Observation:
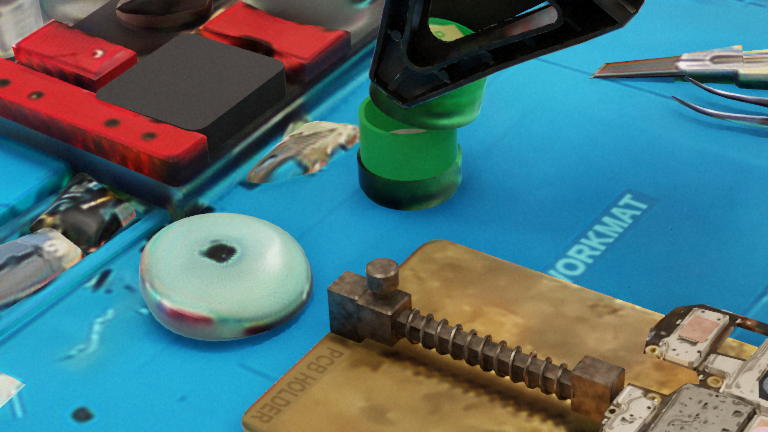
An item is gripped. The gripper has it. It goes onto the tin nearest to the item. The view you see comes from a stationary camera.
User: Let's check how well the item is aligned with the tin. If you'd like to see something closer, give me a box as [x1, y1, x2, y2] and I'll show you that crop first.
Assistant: [300, 0, 510, 210]
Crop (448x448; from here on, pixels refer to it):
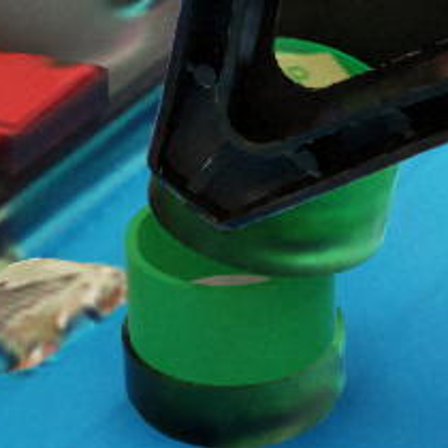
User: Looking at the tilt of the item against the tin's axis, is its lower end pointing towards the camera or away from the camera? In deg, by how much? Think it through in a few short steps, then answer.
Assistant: If it were straight, the item would be seen about 59° from end-on
It's seen about 59° from end-on
Its back end leans 59 - 59 = 0°
=> 0 deg
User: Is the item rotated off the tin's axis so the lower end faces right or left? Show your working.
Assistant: Lower end at (266, 209)
10 mm back along its center line: (281, 140)
If it were straight, that would be at (264, 139)
The difference has a component of 16.7 px right
At about 8.22 px/mm, that's 16.7 / 8.22 = 2.0 mm
Its back end leans asin(2.0 / 10) = 12° that way, so its lower end points left
=> left
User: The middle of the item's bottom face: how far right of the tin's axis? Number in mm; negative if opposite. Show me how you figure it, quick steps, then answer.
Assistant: Lower end at (266, 209), tin at (229, 235)
Gap along the axis ≈ 4.8 mm
Pushed straight on, it lands at (267, 243)
Its miss has a component of 38.2 px right
Scale that way ≈ 8.06 px/mm
Offset = 38.2 / 8.06 = 4.7 mm
=> 4.7
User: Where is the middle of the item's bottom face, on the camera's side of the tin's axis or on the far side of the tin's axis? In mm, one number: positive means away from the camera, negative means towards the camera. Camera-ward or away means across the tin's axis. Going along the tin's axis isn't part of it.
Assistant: -2.2
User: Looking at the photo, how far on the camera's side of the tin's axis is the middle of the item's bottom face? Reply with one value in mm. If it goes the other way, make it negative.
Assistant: 2.2
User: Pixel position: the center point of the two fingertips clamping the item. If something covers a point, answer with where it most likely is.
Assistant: (235, 124)
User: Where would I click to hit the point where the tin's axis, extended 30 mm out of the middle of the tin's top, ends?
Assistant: (220, 21)
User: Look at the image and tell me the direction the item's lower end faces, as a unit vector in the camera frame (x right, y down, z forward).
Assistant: [-0.16, 0.80, 0.58]
